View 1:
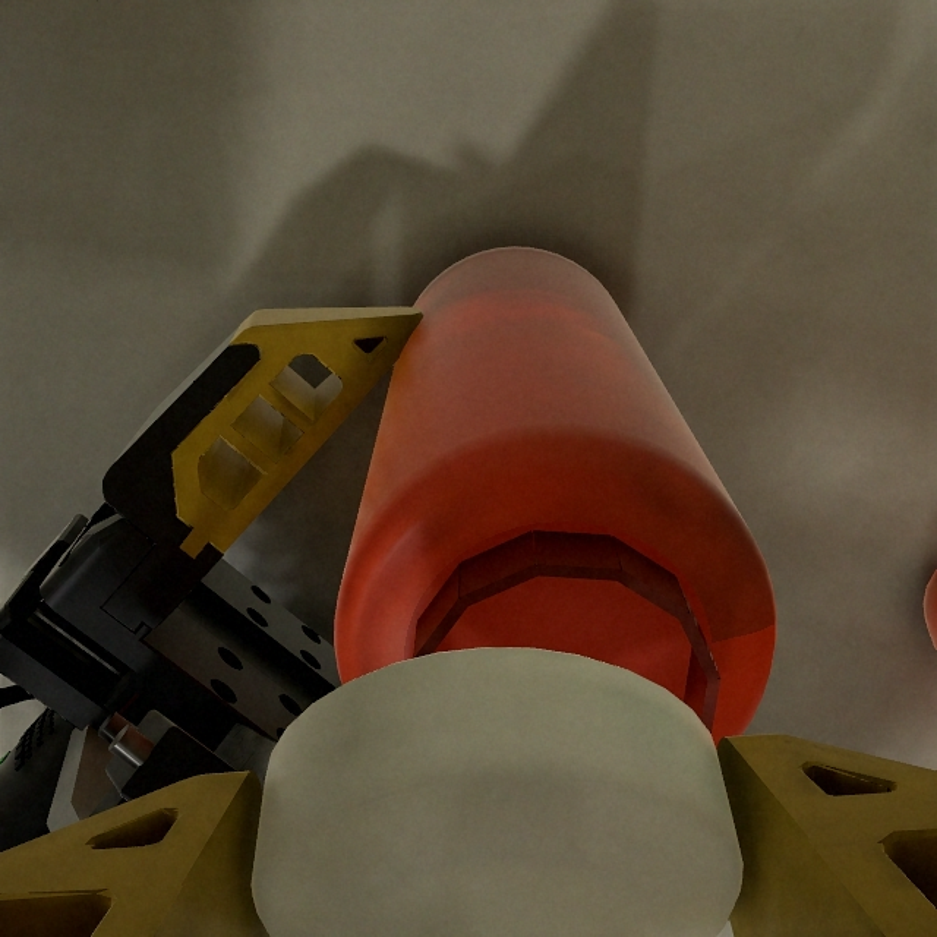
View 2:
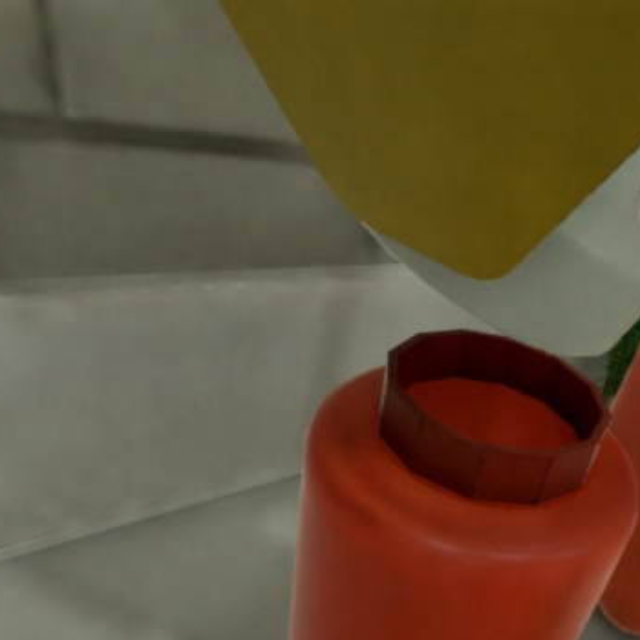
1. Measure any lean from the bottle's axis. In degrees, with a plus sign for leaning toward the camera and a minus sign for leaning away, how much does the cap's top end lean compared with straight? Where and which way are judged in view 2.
+3°

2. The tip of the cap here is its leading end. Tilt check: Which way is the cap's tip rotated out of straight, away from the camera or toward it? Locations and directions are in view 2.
The tip is rotated 3° away from the camera.

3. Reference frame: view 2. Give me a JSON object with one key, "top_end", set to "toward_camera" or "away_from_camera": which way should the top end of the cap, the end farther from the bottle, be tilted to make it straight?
{"top_end": "away_from_camera"}

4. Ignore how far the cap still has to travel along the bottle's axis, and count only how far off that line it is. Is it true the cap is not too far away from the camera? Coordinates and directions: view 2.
Yes

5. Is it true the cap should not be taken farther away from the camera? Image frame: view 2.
No

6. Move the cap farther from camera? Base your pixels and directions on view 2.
Yes

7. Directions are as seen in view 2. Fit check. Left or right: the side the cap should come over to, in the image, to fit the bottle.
Right

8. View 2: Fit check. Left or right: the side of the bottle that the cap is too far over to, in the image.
Left

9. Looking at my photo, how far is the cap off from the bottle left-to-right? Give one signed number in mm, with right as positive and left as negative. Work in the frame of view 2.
-7.2 mm

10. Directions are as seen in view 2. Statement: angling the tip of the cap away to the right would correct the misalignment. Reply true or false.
true

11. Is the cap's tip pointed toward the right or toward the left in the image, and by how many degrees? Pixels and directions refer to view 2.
Toward the left, 20°
